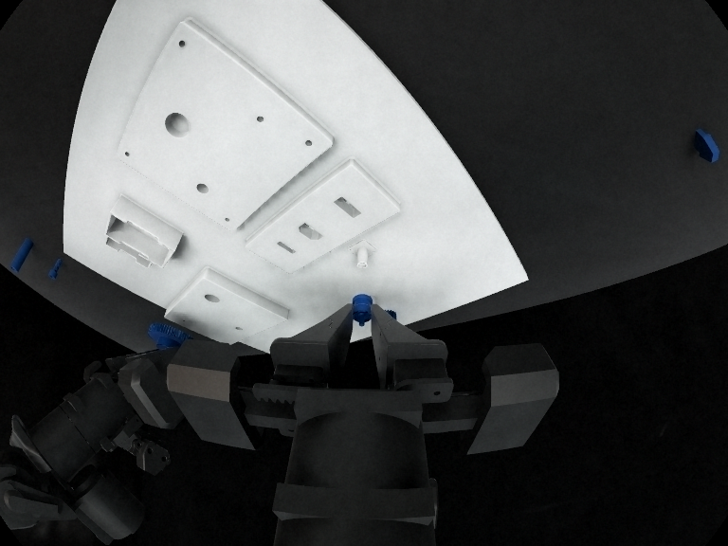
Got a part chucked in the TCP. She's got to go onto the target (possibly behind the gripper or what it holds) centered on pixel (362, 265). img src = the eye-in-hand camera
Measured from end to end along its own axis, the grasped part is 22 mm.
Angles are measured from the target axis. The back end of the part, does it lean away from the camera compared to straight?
No
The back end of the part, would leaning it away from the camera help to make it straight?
Yes
